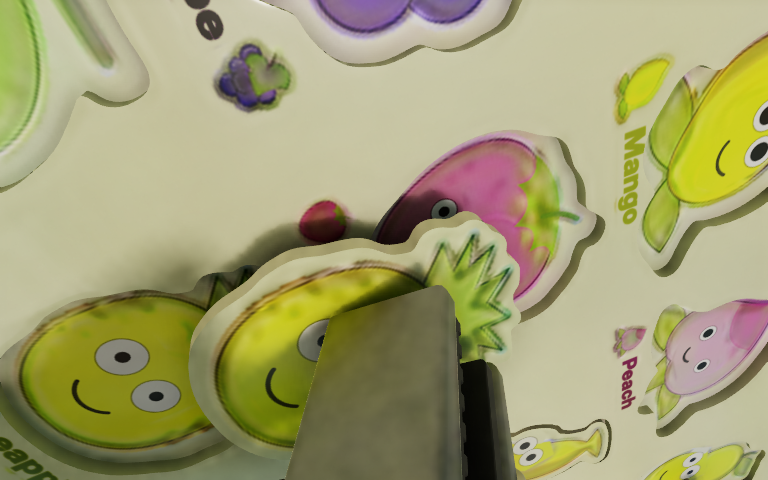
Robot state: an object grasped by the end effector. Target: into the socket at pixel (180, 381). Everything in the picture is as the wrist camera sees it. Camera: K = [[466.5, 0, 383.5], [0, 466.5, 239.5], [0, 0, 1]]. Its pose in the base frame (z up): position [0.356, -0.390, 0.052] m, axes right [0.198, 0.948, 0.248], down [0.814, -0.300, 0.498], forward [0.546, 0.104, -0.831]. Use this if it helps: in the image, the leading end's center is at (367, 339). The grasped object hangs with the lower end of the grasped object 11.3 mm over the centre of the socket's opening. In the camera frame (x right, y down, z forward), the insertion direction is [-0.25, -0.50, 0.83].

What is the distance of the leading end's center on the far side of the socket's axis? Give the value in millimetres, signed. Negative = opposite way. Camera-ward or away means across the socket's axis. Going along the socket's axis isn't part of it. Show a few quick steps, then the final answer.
Leading end at (367, 339), socket at (180, 381)
Gap along the axis ≈ 11.3 mm
Pushed straight in, it lands at (355, 303)
Its miss has a component of 57.8 px to the near side
Scale that way ≈ 3.61 px/mm
Offset = 57.8 / 3.61 = 16.0 mm
So: -16.0
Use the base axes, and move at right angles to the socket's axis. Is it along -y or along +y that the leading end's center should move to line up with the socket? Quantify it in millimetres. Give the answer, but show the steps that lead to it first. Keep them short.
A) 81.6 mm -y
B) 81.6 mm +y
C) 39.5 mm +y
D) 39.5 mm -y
Move right ≈ -36.5 mm, along [0.28, 0.96, 0.00]
Move to the far side ≈ 16.0 mm, along [0.96, -0.28, 0.00]
y: -36.5 × 0.96 + 16.0 × -0.28 = -39.5 mm
So: D
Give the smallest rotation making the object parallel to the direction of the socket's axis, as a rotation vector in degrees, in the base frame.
[2, 0, 0]
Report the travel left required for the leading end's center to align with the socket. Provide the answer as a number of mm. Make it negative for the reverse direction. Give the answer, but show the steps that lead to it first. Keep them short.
Leading end at (367, 339), socket at (180, 381)
Gap along the axis ≈ 11.3 mm
Pushed straight in, it lands at (355, 303)
Its miss has a component of 180.0 px right
Scale that way ≈ 4.93 px/mm
Offset = 180.0 / 4.93 = 36.5 mm
So: +36.5
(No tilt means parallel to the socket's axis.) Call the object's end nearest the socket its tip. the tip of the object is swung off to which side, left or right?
left
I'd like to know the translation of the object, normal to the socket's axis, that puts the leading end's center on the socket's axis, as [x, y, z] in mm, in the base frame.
[5.2, -39.5, 0.0]
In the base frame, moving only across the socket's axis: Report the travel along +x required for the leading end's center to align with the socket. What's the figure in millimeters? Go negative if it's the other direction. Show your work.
Move right ≈ -36.5 mm, along [0.28, 0.96, 0.00]
Move to the far side ≈ 16.0 mm, along [0.96, -0.28, 0.00]
x: -36.5 × 0.28 + 16.0 × 0.96 = 5.1 mm
So: +5.1
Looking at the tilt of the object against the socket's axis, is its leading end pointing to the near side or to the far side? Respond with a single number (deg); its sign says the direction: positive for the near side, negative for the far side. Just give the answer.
0
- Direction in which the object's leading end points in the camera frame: [-0.28, -0.49, 0.83]
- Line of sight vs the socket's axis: 46 degrees
